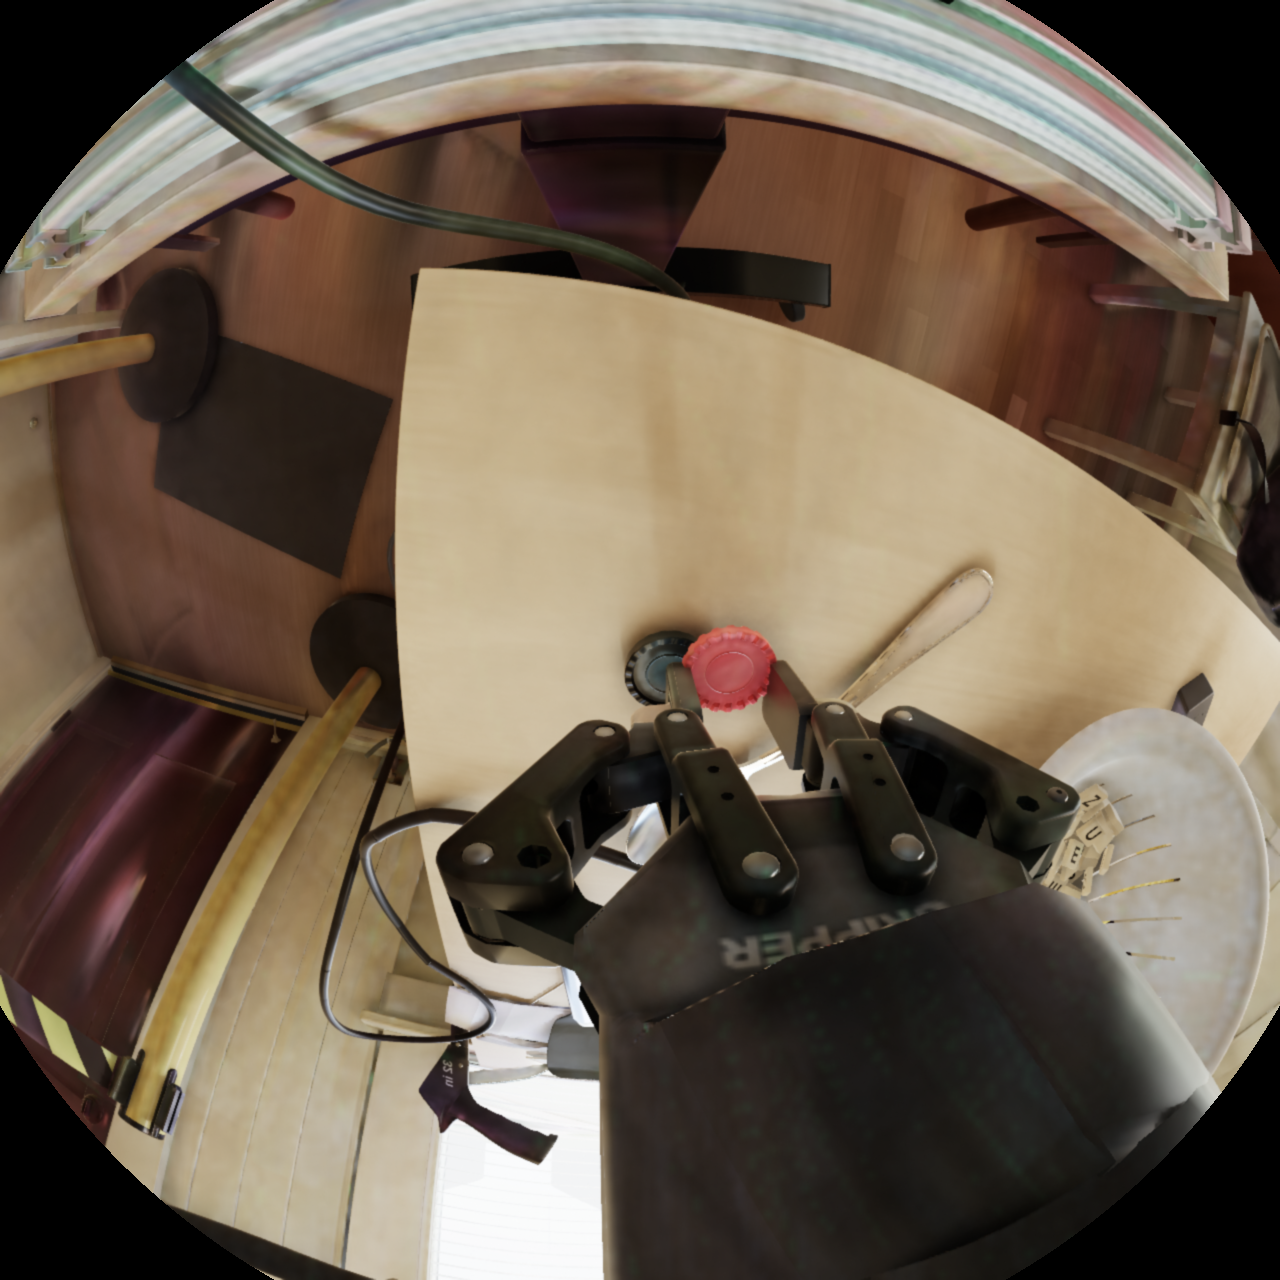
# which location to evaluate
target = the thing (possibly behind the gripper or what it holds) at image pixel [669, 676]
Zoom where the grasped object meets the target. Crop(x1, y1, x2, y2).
crop(600, 530, 910, 840)
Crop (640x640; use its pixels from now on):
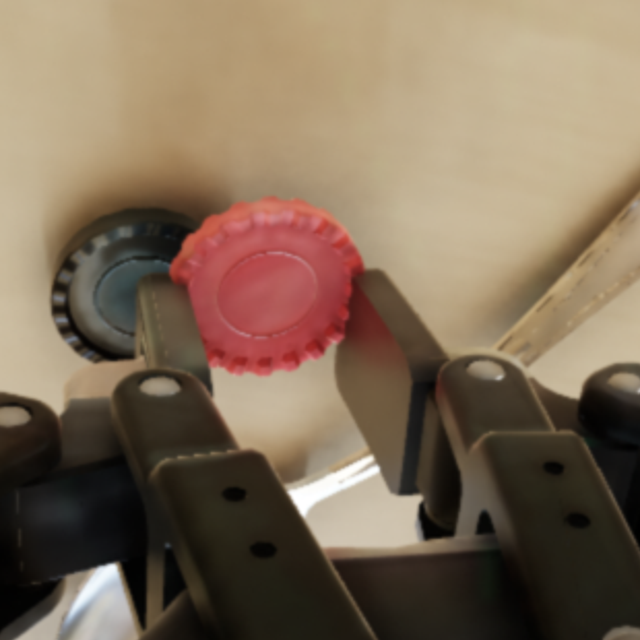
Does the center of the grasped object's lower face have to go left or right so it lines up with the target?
left
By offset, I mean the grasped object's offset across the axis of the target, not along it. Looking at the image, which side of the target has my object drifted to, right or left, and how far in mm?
Right, 20 mm
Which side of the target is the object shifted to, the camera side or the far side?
The camera side, 4 mm.
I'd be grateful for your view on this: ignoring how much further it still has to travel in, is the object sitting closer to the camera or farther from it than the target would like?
closer
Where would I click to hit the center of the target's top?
(143, 302)
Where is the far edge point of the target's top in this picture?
(162, 373)
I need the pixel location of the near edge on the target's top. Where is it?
(122, 224)
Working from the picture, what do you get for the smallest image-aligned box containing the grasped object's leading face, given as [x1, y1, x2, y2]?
[167, 194, 357, 358]
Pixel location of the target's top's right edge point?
(235, 281)
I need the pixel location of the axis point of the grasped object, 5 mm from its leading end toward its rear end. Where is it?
(269, 298)
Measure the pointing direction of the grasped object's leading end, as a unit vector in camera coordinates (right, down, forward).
[-0.05, -0.51, 0.86]
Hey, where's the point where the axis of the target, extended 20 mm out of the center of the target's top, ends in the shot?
(154, 376)
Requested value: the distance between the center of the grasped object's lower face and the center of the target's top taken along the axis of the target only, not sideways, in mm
7
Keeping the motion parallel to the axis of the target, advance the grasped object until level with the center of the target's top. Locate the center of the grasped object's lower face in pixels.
(255, 256)
